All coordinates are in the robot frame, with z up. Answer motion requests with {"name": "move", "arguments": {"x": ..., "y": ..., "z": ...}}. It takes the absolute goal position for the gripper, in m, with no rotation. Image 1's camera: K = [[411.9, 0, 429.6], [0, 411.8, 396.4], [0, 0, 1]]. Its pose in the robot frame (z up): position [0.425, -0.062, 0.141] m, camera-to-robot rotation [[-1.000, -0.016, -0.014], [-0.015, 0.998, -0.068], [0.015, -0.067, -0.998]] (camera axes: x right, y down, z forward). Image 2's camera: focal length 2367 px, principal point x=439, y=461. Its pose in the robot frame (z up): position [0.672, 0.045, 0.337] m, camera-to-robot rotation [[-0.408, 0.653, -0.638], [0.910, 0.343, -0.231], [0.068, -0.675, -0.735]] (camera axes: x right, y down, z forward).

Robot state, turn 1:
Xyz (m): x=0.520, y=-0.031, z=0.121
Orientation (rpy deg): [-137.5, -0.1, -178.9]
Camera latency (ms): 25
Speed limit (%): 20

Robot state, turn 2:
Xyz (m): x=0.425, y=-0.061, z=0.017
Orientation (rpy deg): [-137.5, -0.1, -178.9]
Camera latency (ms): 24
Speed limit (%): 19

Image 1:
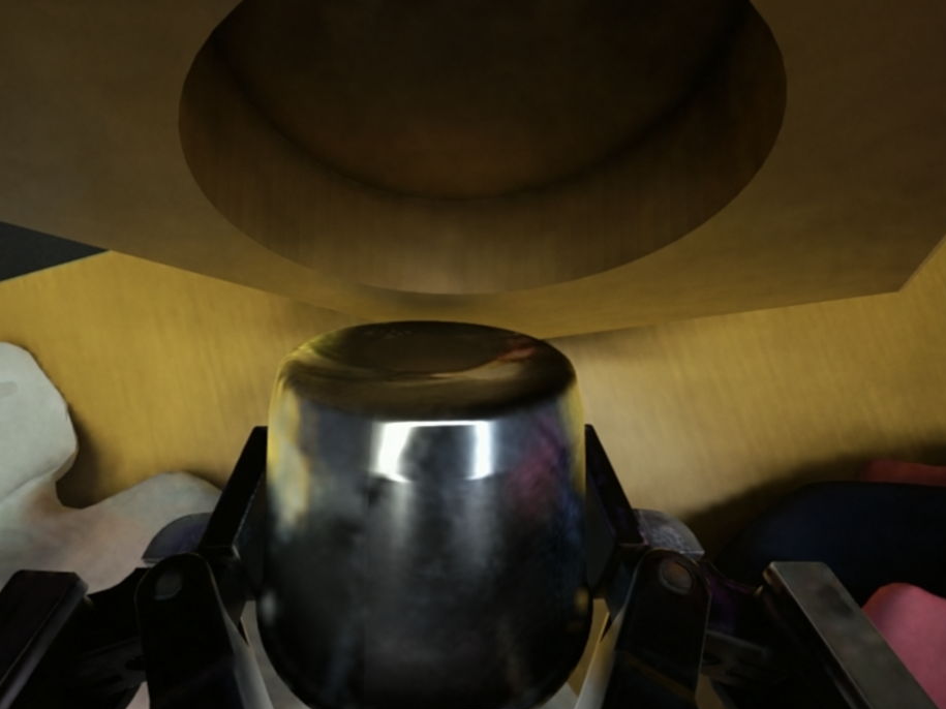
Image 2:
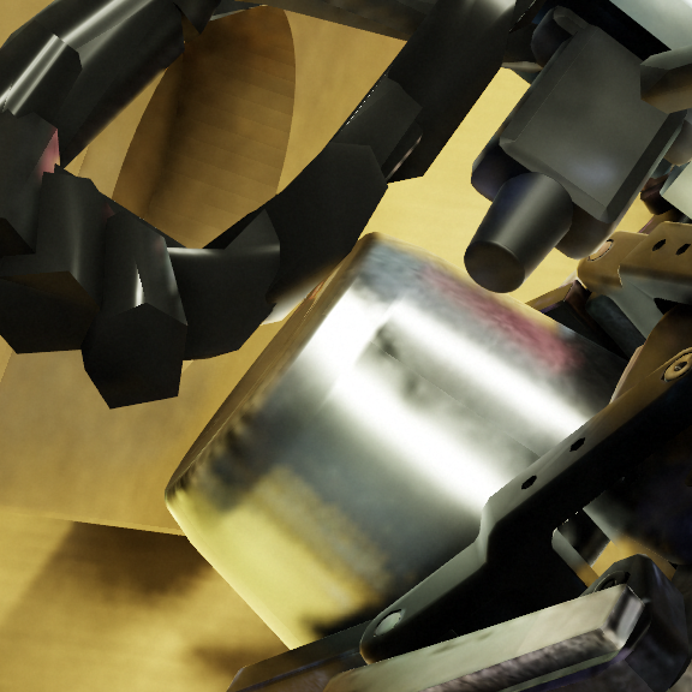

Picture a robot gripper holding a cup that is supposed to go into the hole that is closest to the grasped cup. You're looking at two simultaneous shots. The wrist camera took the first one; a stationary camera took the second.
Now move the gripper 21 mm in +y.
{"name": "move", "arguments": {"x": 0.425, "y": -0.040, "z": 0.017}}
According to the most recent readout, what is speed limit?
19%
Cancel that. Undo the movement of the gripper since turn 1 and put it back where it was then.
{"name": "move", "arguments": {"x": 0.520, "y": -0.031, "z": 0.121}}
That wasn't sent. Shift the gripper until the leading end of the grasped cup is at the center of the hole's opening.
{"name": "move", "arguments": {"x": 0.420, "y": -0.075, "z": 0.043}}
